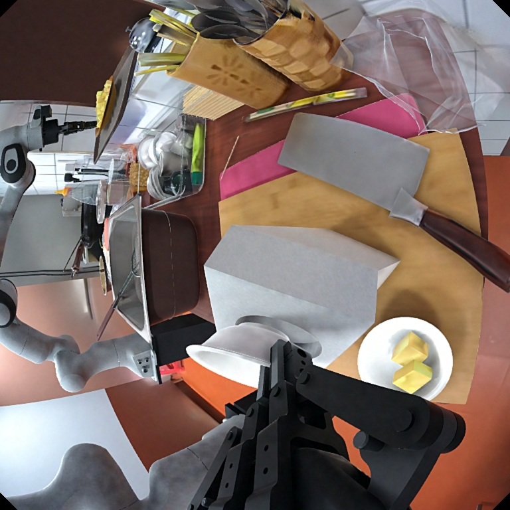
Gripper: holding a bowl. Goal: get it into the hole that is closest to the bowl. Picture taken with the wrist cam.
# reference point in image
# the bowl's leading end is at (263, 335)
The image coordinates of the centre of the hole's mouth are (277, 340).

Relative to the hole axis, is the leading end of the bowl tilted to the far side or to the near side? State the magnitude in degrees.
near side, 2.1°

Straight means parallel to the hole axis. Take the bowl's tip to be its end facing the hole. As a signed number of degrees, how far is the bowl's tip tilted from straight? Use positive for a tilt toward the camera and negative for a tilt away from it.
+2.1°

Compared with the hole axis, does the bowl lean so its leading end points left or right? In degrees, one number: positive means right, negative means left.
-3.8

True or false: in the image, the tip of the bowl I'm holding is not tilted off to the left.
False

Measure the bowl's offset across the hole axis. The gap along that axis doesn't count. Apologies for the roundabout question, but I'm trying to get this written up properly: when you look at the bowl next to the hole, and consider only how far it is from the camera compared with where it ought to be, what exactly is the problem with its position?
It's too close to the camera

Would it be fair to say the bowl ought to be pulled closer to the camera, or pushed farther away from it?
pushed
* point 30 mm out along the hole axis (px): (264, 374)
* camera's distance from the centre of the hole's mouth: 19.3 cm
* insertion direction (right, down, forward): [0.36, -0.69, 0.63]
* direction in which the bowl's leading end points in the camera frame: [0.30, -0.73, 0.61]
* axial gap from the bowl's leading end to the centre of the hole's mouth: 3 mm
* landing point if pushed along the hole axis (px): (264, 331)
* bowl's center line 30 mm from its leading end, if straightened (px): (248, 370)
